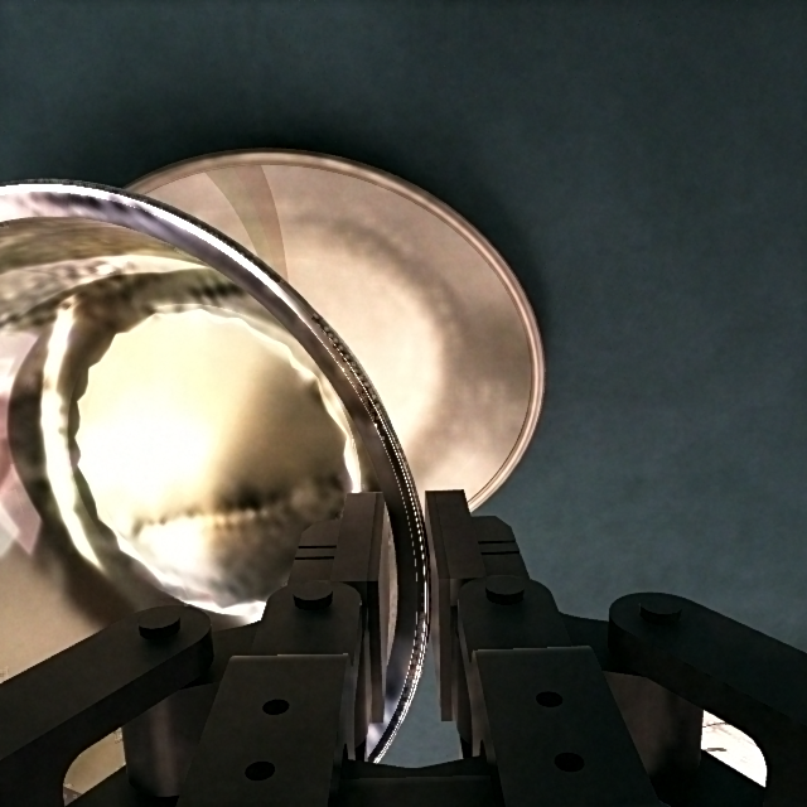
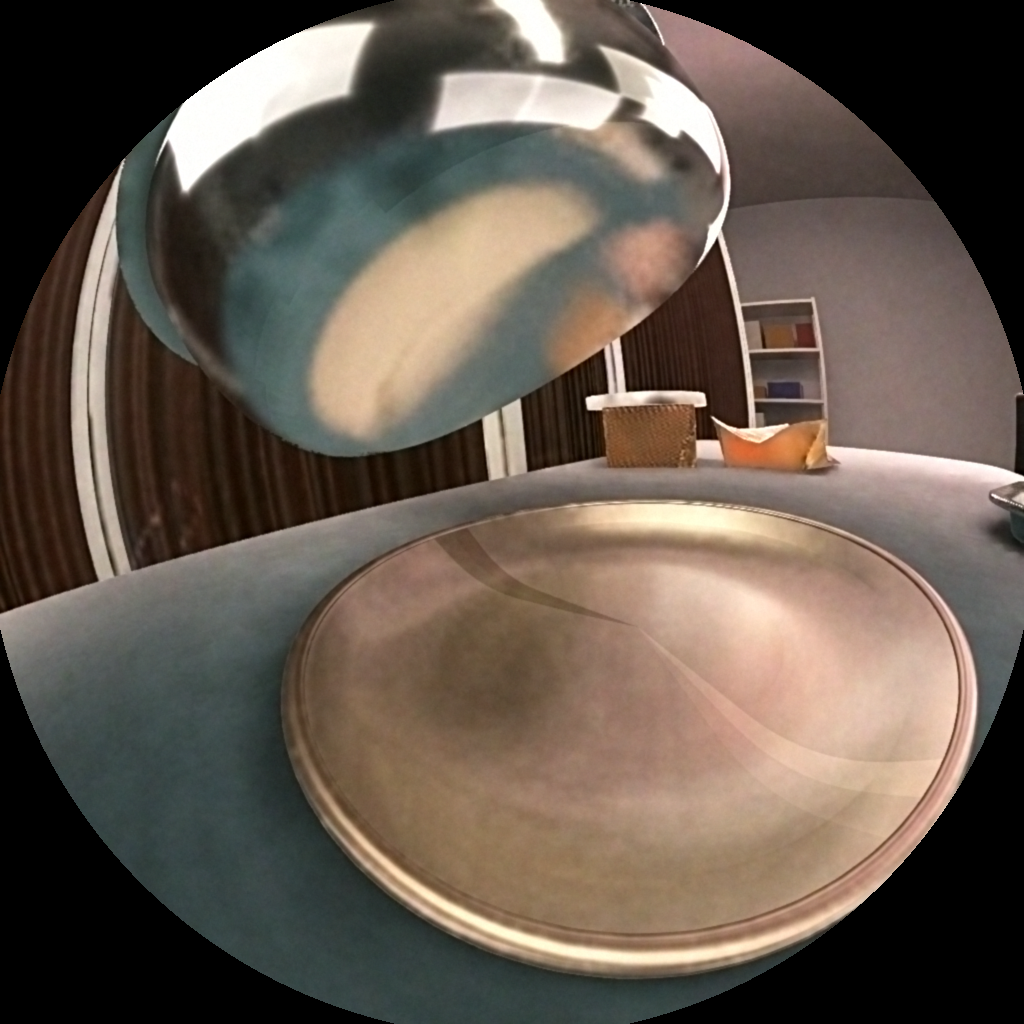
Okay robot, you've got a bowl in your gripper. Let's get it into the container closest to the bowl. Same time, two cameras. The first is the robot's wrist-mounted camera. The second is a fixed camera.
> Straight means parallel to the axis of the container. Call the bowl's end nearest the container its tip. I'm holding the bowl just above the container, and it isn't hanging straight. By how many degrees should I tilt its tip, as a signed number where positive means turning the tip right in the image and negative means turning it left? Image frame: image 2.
-26°

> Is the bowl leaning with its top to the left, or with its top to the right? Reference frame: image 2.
Top to the left

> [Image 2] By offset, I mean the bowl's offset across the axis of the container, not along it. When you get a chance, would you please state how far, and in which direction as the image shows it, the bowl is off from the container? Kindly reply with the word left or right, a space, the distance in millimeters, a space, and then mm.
left 17 mm

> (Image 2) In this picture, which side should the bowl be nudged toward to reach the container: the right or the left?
It should be nudged toward the right.

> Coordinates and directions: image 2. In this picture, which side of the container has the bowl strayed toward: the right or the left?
It has strayed toward the left.
